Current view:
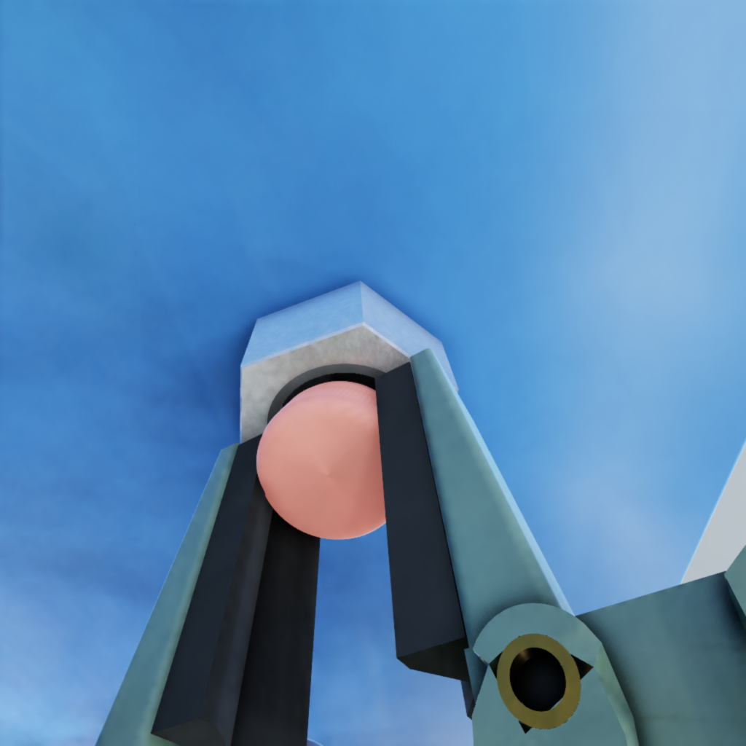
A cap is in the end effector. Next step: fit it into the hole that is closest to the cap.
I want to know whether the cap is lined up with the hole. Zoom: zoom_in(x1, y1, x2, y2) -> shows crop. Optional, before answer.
zoom_in(270, 340, 520, 590)
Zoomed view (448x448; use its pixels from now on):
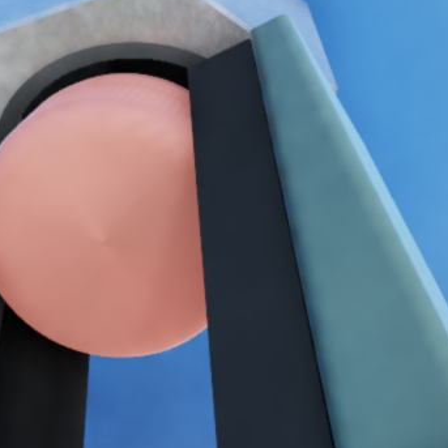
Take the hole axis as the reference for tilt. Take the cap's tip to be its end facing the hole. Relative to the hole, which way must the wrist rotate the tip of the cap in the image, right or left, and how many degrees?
Left, 11 degrees
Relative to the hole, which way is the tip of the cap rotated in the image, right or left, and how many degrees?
Right, 11 degrees
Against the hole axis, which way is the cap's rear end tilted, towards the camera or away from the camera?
towards
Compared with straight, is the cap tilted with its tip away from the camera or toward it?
It's tilted with its tip away from the camera.
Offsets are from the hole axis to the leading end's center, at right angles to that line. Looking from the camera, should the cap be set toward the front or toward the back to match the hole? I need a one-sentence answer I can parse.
It should be set toward the back.
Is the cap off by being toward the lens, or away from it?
Toward the lens, 2.1 mm.
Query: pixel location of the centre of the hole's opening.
[133, 157]
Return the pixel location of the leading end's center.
[133, 184]
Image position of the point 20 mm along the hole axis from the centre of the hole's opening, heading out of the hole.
[133, 283]
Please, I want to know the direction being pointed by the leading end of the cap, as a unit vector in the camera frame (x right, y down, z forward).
[0.13, -0.24, 0.96]
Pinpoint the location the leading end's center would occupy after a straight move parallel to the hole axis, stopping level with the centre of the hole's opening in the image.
[133, 144]
